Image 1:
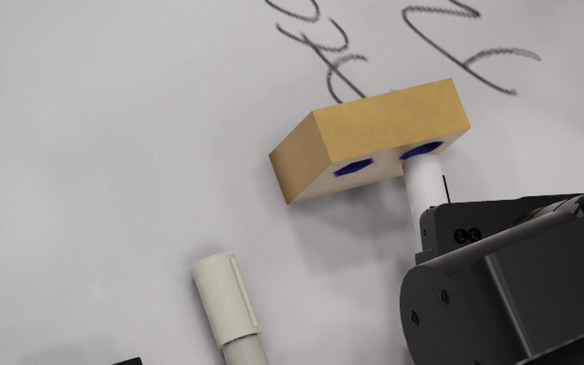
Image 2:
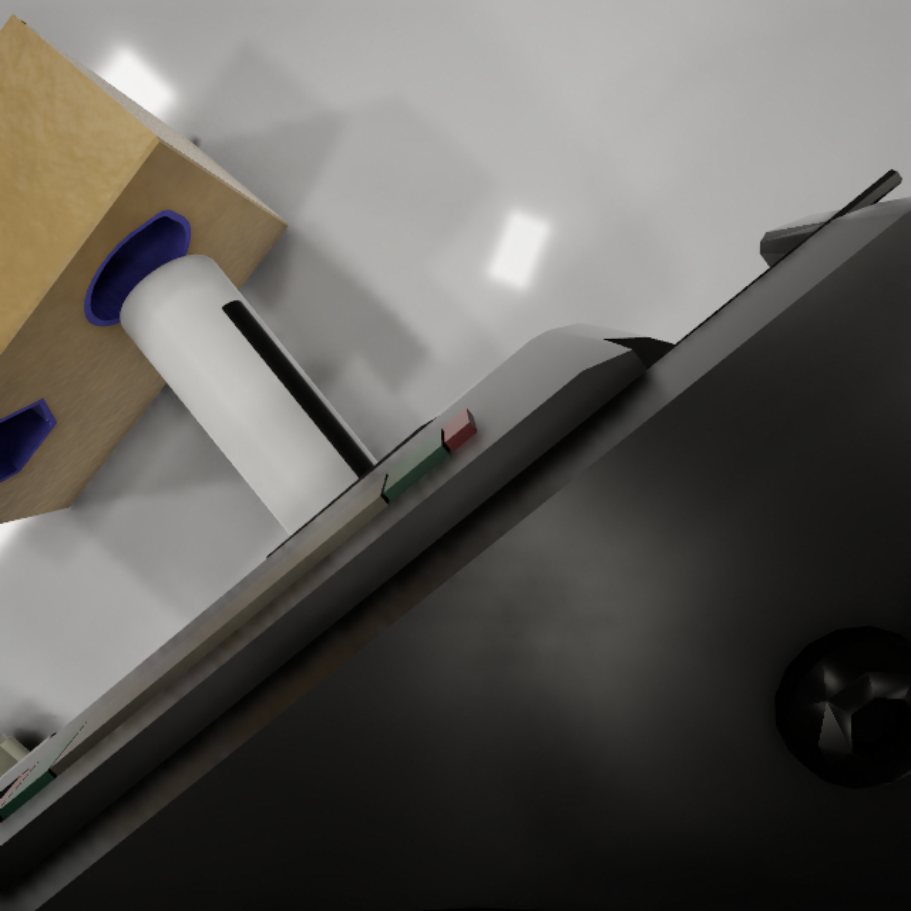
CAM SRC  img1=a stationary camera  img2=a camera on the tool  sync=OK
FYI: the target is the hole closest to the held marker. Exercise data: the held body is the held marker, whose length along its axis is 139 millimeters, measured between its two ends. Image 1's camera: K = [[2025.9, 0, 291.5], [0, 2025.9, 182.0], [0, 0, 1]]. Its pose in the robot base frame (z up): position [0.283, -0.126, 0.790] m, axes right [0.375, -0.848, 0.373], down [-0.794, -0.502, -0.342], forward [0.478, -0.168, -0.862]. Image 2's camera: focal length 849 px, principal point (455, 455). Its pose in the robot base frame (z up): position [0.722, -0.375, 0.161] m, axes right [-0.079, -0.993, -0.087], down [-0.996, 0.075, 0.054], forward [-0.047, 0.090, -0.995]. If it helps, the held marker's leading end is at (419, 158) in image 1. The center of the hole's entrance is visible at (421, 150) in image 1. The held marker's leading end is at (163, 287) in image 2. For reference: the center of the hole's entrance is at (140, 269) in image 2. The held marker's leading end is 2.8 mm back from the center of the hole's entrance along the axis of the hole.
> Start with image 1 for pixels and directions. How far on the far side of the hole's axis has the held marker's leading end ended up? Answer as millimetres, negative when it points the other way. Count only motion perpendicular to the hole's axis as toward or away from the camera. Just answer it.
3

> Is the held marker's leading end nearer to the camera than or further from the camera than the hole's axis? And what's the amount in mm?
Further, 3 mm

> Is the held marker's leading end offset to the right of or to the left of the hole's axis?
Left

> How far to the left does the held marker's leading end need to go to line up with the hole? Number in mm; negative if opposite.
-2

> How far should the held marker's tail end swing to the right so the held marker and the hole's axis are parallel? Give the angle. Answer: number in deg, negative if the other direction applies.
8

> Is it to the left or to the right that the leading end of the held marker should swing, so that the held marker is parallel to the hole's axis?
Left

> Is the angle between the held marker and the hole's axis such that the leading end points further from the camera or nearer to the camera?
Further

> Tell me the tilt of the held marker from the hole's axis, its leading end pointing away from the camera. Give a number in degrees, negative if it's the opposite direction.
6

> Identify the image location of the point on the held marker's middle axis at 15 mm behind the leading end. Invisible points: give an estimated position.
(426, 190)

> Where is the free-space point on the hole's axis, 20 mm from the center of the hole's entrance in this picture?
(437, 191)

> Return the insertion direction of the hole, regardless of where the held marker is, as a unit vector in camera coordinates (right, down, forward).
[-0.34, -0.92, 0.22]

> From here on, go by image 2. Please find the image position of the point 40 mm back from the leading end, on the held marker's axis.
(329, 491)

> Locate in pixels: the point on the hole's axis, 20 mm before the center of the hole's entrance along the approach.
(243, 356)

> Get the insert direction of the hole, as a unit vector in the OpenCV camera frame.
[-0.76, -0.65, 0.03]

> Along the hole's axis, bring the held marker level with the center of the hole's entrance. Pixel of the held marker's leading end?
(149, 275)

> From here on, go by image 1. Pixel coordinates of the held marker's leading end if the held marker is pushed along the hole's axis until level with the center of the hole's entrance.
(417, 153)
